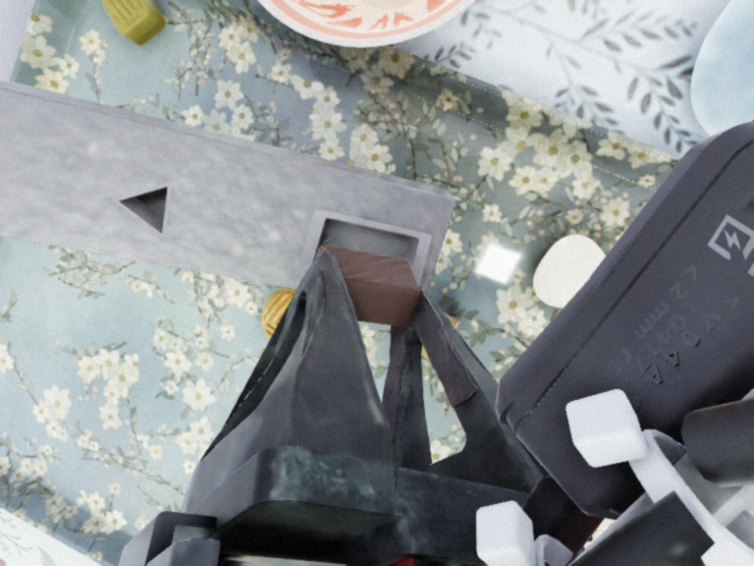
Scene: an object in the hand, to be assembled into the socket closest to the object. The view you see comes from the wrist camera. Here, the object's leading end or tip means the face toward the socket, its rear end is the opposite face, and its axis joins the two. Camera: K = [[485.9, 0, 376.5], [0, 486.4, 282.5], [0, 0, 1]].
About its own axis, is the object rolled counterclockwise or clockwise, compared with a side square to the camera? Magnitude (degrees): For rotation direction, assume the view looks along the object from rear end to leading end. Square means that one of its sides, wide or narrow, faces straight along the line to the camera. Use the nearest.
Clockwise, 29°
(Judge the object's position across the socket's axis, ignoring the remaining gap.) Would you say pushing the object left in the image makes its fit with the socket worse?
Yes
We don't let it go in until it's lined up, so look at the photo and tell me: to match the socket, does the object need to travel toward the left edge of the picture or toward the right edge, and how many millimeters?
Toward the right edge, 4.8 mm
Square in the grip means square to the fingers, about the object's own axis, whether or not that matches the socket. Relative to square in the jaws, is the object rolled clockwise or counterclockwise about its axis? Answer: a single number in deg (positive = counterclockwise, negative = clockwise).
14
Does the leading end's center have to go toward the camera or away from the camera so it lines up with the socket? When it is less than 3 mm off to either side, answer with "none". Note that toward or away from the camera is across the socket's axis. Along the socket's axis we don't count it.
none
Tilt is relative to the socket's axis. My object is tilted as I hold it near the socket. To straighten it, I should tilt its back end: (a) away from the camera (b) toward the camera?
b
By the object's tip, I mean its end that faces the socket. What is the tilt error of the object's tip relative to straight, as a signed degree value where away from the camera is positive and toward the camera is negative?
-12°
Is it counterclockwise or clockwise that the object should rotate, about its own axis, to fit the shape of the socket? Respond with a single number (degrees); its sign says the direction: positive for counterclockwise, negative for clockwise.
0
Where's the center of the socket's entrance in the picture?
(367, 252)
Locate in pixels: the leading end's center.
(359, 267)
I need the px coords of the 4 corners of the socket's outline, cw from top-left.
(323, 216), (422, 238), (408, 285), (312, 266)
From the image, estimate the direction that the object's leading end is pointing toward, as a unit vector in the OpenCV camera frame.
[-0.17, -0.57, 0.80]
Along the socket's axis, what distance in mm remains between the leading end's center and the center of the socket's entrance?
10.9 mm
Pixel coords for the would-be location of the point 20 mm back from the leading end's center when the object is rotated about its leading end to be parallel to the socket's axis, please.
(366, 289)
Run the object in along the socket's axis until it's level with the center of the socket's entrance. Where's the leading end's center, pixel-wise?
(355, 257)
